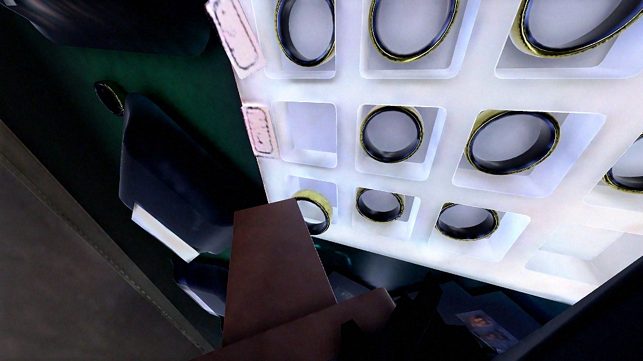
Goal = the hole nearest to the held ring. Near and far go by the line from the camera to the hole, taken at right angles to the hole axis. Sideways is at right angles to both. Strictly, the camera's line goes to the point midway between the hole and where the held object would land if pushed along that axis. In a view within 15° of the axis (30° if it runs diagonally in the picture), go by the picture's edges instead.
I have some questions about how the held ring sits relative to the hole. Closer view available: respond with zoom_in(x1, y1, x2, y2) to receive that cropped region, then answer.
zoom_in(250, 140, 360, 250)
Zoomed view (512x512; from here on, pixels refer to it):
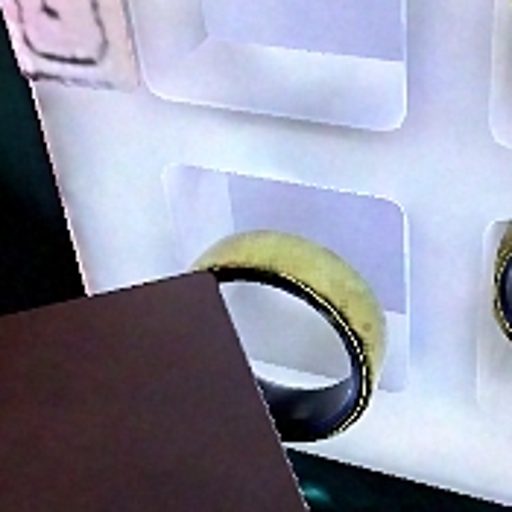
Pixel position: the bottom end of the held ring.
(286, 318)
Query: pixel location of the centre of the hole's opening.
(288, 281)
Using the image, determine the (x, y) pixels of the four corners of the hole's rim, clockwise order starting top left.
(161, 161), (404, 203), (407, 394), (195, 344)
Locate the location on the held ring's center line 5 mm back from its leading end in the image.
(269, 347)
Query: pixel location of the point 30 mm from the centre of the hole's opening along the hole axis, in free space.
(155, 495)
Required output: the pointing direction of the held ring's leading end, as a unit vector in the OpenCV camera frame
[0.30, -0.49, 0.82]
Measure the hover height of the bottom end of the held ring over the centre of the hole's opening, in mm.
4.3 mm
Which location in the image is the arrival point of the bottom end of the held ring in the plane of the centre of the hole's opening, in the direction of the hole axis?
(301, 293)
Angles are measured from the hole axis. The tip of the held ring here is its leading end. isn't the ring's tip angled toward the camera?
no
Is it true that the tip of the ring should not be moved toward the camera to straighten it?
No
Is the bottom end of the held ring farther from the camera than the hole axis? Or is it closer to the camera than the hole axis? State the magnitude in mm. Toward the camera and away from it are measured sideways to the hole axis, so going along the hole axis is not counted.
farther, 0.5 mm
